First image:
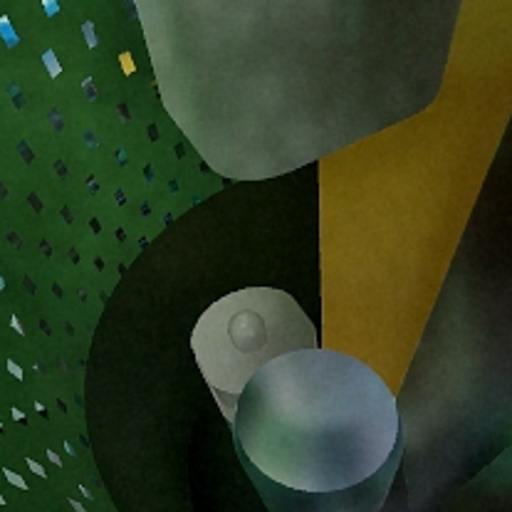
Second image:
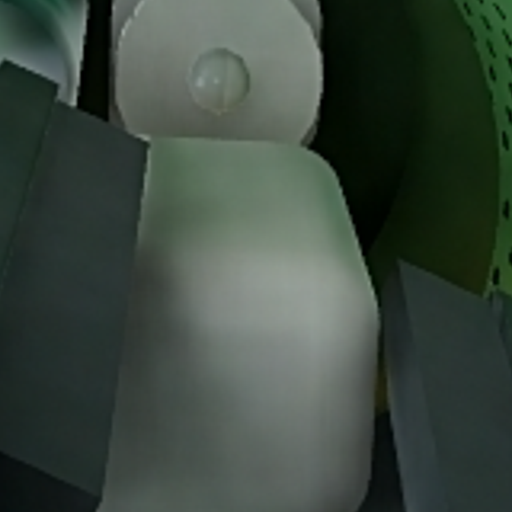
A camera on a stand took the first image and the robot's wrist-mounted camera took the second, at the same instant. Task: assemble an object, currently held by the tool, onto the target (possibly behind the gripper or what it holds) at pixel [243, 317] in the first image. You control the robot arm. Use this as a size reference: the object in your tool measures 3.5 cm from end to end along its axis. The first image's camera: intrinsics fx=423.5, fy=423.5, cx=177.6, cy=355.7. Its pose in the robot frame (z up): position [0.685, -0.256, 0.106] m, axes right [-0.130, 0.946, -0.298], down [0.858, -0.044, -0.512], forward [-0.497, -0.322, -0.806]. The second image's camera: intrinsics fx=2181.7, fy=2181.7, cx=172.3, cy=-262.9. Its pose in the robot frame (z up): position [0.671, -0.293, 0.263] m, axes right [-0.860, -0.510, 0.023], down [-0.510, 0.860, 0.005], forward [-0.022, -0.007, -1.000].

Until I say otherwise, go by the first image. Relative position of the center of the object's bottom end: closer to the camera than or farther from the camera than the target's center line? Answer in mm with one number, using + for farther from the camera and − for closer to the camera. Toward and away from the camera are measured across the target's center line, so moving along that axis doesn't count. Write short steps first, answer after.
Leading end at (284, 91), target at (243, 317)
Gap along the axis ≈ 30.8 mm
Pushed straight on, it lands at (304, 299)
Its miss has a component of 5.4 px farther from the camera
Scale that way ≈ 5.2 px/mm
Offset = 5.4 / 5.2 = 1.0 mm
Answer: +1.0

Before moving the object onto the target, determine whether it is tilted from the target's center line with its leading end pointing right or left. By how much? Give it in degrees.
2° left

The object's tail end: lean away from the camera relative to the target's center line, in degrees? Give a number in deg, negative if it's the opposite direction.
0

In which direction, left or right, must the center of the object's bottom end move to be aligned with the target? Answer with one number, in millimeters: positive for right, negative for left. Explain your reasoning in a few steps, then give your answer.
Leading end at (284, 91), target at (243, 317)
Gap along the axis ≈ 30.8 mm
Pushed straight on, it lands at (304, 299)
Its miss has a component of 63.3 px right
Scale that way ≈ 6.75 px/mm
Offset = 63.3 / 6.75 = 9.4 mm
Answer: -9.4
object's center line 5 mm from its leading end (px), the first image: (281, 29)
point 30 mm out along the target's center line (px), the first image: (189, 137)
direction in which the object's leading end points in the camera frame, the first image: [0.26, 0.51, 0.82]
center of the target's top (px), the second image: (221, 86)
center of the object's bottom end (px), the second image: (208, 258)
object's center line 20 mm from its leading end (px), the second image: (213, 334)
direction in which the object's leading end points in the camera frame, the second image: [0.00, -0.04, 1.00]
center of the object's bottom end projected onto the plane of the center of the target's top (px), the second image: (196, 180)
